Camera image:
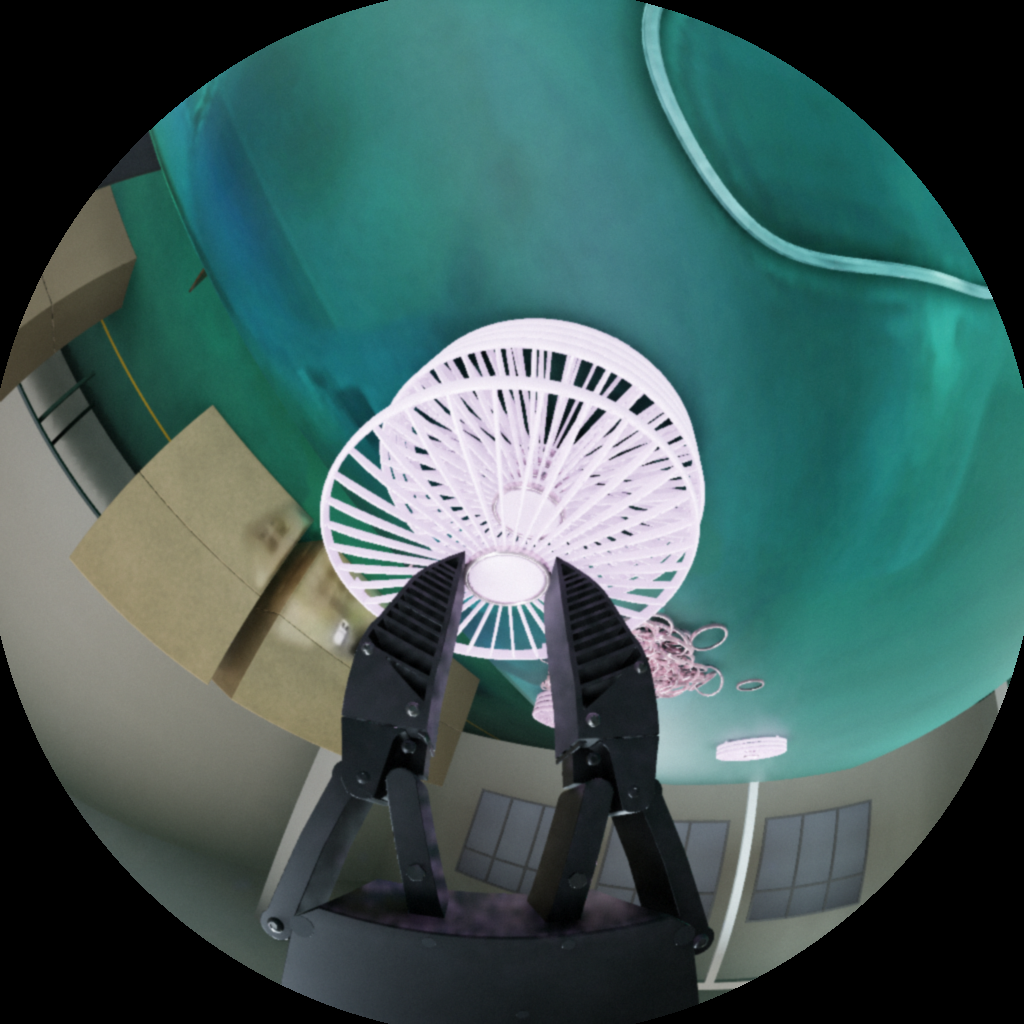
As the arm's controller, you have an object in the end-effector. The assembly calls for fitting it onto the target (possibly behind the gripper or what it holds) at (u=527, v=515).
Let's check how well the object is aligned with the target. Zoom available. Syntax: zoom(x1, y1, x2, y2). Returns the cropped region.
zoom(220, 270, 790, 840)
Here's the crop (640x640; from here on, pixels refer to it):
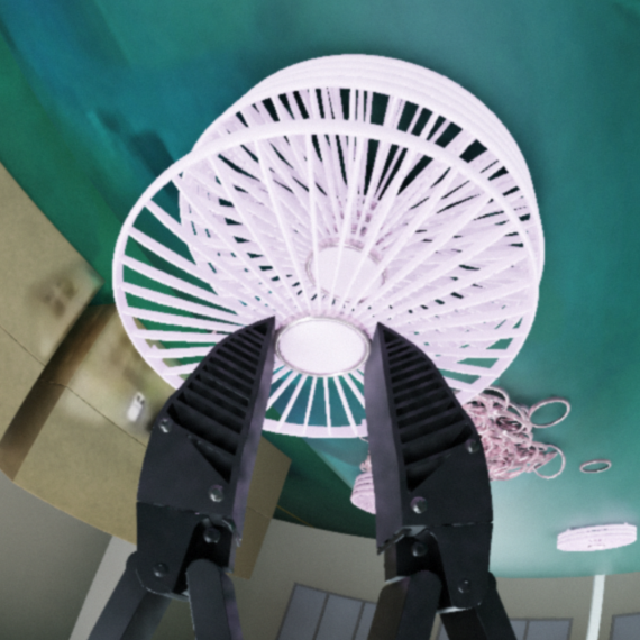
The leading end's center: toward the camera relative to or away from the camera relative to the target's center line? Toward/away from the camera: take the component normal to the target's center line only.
Away
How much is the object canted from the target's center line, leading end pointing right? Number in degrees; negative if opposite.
-12
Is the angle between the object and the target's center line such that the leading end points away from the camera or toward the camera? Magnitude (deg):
Away, 8 degrees
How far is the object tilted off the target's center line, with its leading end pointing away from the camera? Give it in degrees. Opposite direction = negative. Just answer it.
8
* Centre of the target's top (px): x=345, y=275
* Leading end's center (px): x=323, y=322
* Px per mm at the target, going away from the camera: 1.8
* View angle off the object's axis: 48 degrees
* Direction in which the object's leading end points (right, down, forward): [0.03, -0.65, 0.76]
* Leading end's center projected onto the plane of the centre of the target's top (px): x=338, y=278
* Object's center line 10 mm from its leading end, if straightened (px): x=315, y=346
